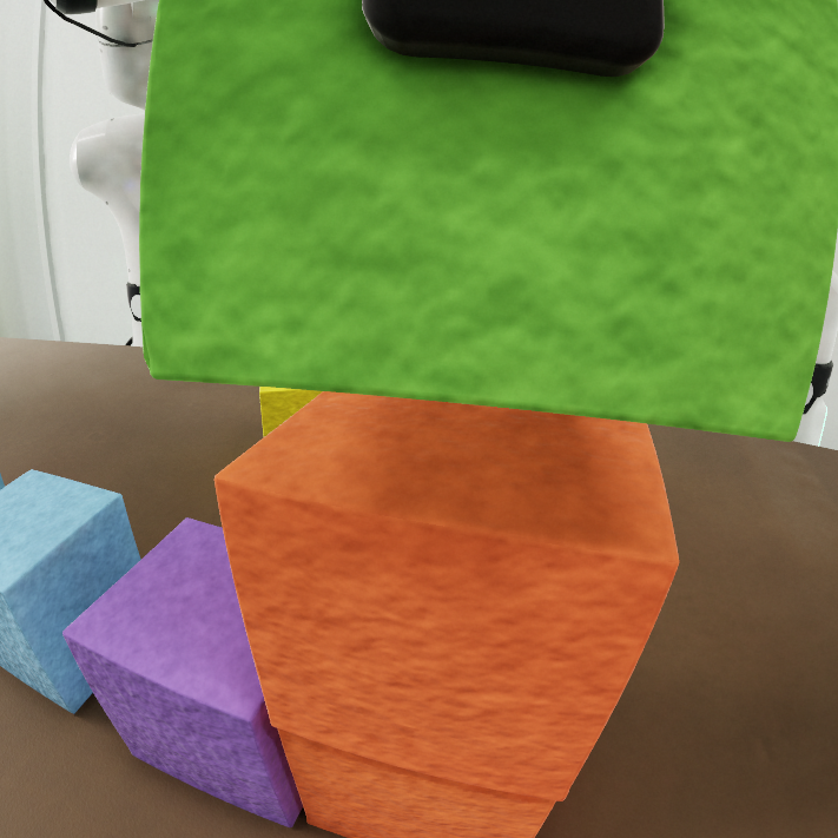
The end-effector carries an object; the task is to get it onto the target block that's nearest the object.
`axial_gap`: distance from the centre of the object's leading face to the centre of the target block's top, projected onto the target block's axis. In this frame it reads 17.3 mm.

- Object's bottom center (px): (475, 337)
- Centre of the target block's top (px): (475, 420)
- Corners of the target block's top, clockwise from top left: (209, 477), (367, 352), (639, 387), (688, 563)
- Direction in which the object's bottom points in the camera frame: [-0.07, 0.92, 0.40]
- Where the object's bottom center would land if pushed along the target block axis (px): (467, 449)
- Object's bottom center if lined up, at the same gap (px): (483, 320)
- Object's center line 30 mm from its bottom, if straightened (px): (485, 116)
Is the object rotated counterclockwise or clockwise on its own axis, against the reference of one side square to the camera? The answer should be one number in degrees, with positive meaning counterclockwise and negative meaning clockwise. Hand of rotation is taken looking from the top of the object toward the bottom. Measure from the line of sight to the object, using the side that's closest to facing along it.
3
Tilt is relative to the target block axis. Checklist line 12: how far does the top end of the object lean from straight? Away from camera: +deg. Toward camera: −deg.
4°
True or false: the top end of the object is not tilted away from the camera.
False
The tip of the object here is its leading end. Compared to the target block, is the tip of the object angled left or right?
Left.
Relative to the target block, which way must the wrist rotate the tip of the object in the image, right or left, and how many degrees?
Right, 2 degrees
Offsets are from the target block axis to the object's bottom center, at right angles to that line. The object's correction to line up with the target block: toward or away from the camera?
Away
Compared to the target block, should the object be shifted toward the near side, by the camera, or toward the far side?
Toward the far side, 11.0 mm.
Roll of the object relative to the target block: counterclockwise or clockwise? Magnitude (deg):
Counterclockwise, 12 degrees
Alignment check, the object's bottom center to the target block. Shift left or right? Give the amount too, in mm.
Right, 0.9 mm
